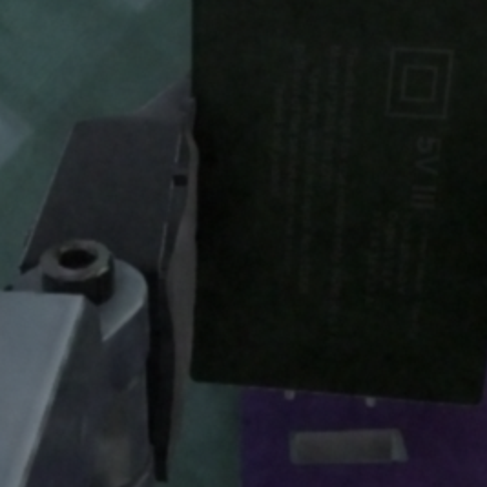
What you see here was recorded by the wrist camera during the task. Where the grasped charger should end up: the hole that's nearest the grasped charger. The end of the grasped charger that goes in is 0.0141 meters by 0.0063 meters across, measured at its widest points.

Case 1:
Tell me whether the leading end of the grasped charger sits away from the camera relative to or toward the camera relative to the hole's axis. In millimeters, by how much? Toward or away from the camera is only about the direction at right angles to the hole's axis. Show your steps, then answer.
Leading end at (330, 394), hole at (346, 445)
Gap along the axis ≈ 7.8 mm
Pushed straight in, it lands at (329, 435)
Its miss has a component of 9.4 px away from the camera
Scale that way ≈ 3.56 px/mm
Offset = 9.4 / 3.56 = 2.6 mm
Final answer: 2.6 mm away

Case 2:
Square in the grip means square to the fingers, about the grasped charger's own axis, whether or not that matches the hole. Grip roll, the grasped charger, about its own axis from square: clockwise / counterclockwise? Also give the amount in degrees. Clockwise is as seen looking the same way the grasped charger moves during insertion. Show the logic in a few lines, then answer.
Across its leading end, its midline runs from (285, 390) to (374, 398)
Square in the fingers, that would run from (285, 392) to (374, 396)
So it's rolled about 5° clockwise
Final answer: 5 degrees clockwise

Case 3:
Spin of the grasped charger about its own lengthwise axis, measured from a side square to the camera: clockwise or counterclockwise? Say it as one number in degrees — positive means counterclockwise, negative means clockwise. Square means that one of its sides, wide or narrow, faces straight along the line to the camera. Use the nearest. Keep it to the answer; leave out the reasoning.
1

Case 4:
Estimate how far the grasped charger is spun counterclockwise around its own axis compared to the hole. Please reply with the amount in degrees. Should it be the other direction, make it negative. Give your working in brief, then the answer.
Across its leading end, its midline runs from (285, 390) to (374, 398)
Matched to the hole, that would run from (285, 393) to (374, 395)
So it's rolled about 7° clockwise
Final answer: -7

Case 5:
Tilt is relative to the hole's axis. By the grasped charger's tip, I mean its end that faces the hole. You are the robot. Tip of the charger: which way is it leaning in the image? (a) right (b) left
b

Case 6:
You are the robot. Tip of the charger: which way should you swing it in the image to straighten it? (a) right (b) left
a

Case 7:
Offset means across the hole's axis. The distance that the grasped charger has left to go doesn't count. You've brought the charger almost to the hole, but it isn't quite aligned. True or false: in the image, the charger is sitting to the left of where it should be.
True
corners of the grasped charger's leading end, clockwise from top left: (287, 380), (374, 387), (375, 408), (284, 400)
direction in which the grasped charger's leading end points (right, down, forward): [-0.02, 0.93, 0.38]
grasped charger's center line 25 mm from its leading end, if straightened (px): (331, 248)
